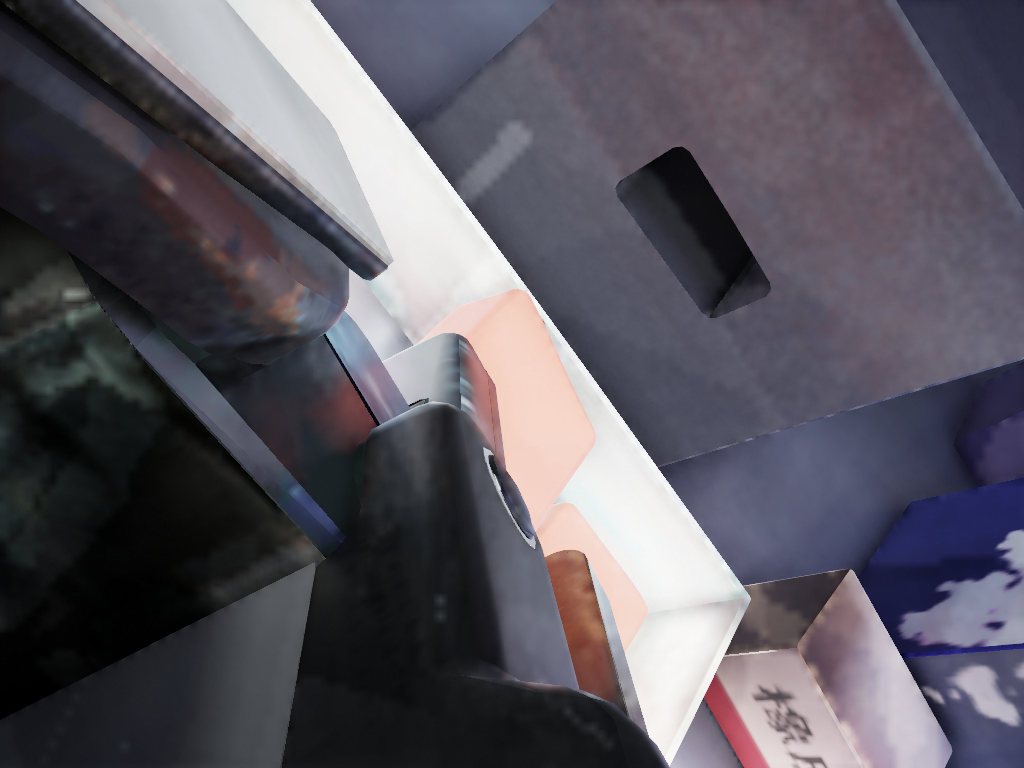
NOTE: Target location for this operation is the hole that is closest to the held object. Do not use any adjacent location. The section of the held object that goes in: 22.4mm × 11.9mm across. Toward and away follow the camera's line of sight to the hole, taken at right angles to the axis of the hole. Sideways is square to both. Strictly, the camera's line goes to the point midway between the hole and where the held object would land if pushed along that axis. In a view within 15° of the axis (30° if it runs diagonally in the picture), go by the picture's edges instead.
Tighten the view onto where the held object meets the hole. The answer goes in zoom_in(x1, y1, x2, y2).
zoom_in(390, 120, 870, 600)
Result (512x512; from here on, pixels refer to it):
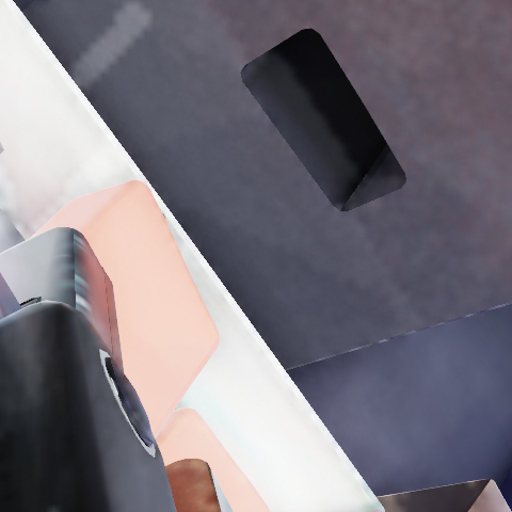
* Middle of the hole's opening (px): [326, 124]
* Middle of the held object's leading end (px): [152, 267]
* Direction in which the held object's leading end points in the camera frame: [0.46, -0.55, 0.70]
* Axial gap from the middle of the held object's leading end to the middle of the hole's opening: 31 mm
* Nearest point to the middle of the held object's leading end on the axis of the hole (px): [215, 261]
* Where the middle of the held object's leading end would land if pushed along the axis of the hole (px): [267, 135]
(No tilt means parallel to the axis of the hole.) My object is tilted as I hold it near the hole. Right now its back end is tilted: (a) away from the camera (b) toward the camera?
b
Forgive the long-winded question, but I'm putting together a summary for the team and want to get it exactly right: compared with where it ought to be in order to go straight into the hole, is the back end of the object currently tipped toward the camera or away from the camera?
Toward
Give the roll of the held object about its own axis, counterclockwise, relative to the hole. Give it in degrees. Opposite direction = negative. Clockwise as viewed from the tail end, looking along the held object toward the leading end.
-11
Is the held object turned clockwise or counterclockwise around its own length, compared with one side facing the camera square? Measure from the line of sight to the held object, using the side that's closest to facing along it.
Clockwise
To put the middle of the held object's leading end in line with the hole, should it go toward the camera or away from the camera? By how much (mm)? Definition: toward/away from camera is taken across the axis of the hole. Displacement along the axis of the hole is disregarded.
7 mm toward
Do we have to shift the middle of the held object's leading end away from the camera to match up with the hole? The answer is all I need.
No
